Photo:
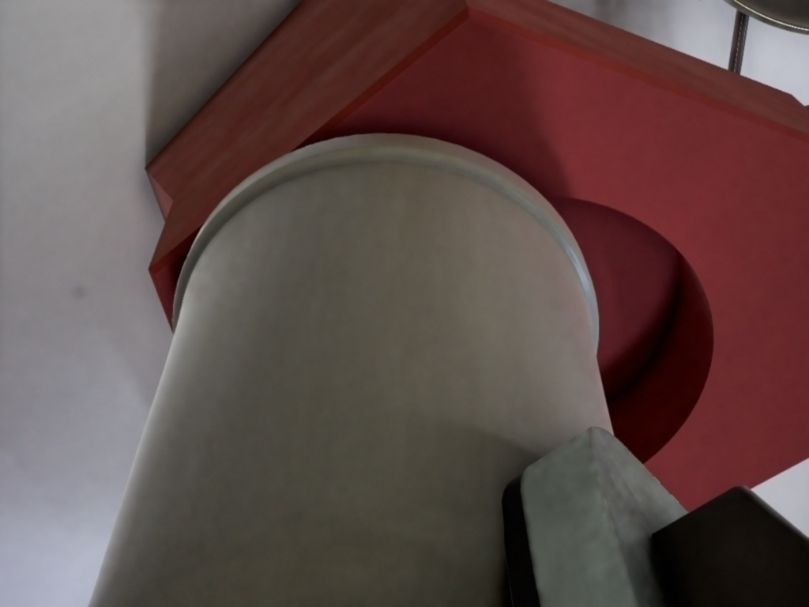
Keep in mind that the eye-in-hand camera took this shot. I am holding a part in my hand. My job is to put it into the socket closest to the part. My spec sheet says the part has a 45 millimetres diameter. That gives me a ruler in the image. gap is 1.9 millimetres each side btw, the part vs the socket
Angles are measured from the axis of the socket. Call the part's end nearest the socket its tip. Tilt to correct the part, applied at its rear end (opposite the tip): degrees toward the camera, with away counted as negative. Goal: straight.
-3°
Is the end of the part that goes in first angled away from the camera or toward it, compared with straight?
away
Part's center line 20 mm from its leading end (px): (381, 438)
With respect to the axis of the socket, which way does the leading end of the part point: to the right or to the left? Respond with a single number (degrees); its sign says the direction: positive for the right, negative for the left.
2
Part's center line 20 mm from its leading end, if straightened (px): (392, 447)
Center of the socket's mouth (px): (513, 373)
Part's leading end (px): (386, 323)
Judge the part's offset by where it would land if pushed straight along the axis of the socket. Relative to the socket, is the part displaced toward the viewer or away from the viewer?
Toward the viewer
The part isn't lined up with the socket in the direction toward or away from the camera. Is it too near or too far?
Too near
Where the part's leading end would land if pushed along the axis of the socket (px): (385, 300)
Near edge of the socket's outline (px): (495, 197)
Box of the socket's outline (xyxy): [314, 195, 713, 513]
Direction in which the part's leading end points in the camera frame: [0.01, -0.51, 0.86]
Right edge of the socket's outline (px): (713, 344)
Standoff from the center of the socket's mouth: 4.6 mm
